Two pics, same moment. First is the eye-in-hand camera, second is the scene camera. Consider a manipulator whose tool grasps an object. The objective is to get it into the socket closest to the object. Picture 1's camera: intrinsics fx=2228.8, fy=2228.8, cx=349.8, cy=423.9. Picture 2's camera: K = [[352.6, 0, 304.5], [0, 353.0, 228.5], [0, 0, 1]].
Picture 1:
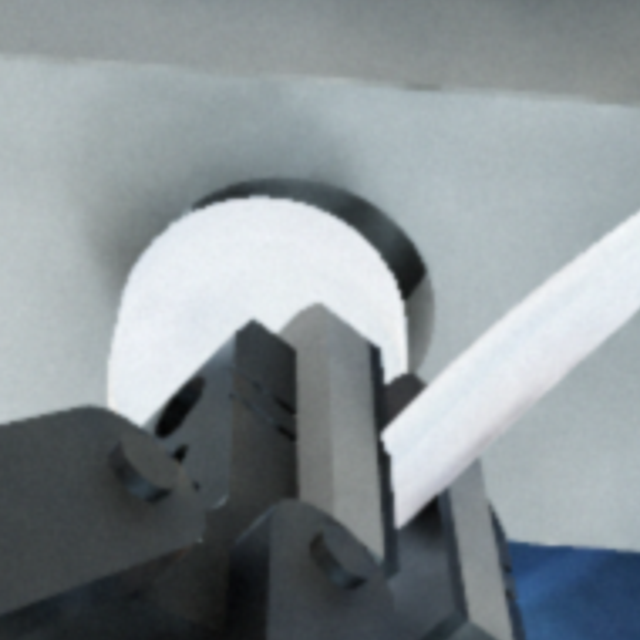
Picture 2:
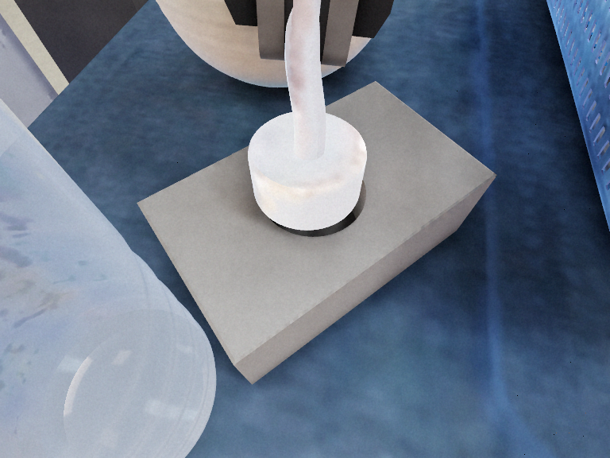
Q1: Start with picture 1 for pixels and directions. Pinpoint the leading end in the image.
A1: (262, 321)
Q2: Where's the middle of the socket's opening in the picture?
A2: (287, 310)
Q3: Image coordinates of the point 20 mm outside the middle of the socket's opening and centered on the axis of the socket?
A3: (273, 408)
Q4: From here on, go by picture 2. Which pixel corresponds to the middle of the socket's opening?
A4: (312, 190)
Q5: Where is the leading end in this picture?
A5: (306, 189)
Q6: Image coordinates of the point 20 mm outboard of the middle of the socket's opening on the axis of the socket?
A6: (314, 143)
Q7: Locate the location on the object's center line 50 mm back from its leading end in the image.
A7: (311, 5)
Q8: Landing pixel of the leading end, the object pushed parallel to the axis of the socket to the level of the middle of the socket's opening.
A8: (306, 194)
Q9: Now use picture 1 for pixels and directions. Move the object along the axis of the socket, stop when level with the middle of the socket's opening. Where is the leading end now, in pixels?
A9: (264, 310)
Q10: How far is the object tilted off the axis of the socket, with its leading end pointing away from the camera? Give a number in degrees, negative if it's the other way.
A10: 3
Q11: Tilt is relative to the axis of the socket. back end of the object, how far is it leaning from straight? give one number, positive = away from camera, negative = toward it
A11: -3°
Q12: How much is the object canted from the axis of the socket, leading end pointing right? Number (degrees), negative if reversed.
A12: -2
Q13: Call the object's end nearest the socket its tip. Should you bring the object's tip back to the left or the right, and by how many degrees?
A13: The right, 2°
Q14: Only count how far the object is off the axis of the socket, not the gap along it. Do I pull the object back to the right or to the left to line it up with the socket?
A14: right
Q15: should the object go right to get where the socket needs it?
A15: yes
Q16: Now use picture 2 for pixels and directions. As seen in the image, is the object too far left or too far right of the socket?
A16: Too far left
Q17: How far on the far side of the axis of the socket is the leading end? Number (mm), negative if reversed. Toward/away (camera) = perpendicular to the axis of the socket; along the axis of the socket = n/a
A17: -2
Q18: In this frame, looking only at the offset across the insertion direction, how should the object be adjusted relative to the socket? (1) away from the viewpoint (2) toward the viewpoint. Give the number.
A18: 1
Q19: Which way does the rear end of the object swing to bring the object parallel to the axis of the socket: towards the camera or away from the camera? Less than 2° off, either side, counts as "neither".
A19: towards
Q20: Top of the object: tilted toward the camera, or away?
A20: Away
